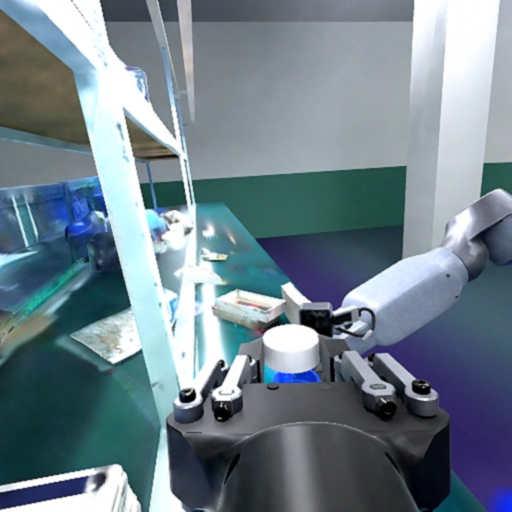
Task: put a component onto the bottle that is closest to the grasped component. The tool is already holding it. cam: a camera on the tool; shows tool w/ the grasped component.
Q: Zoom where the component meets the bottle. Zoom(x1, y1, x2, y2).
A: zoom(250, 310, 360, 420)
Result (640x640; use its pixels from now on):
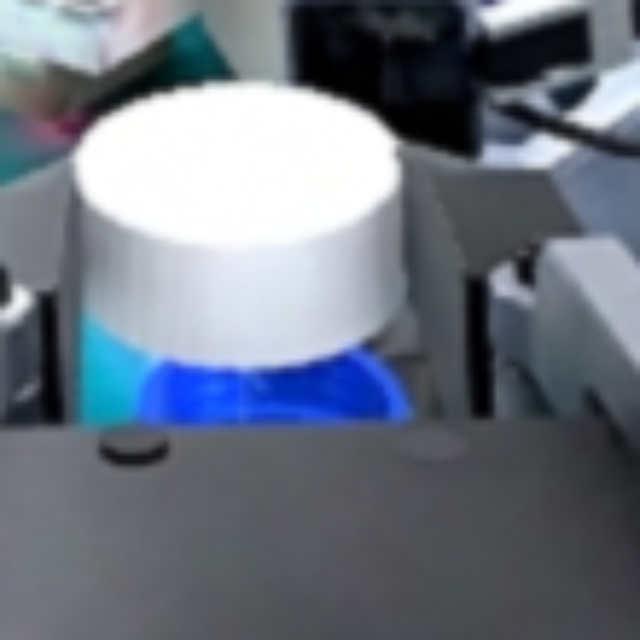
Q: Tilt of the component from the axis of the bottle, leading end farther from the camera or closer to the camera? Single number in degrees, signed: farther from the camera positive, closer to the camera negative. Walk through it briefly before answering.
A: If it were straight, the component would be seen about 59° from end-on
It's seen about 60° from end-on
Its top leans 60 - 59 = 1° farther from the camera, so its leading end points closer to the camera
Final answer: -1
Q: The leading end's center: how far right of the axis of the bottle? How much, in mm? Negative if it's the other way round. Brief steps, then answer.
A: Leading end at (241, 277), bottle at (272, 402)
Gap along the axis ≈ 14.5 mm
Pushed straight on, it lands at (246, 391)
Its miss has a component of 25.5 px left
Scale that way ≈ 8.92 px/mm
Offset = 25.5 / 8.92 = 2.9 mm
Final answer: -2.9
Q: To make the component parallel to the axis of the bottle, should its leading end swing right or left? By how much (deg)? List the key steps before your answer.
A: Leading end at (241, 277)
10 mm back along its center line: (237, 195)
If it were straight, that would be at (238, 196)
The difference has a component of 0.4 px left
At about 9.1 px/mm, that's 0.4 / 9.1 = 0.0 mm
Its top leans asin(0.0 / 10) = 0° that way
Final answer: 0°
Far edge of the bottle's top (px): (268, 326)
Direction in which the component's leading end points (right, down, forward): [0.06, 0.97, 0.23]
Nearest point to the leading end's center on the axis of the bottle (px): (267, 287)
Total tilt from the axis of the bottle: 1°
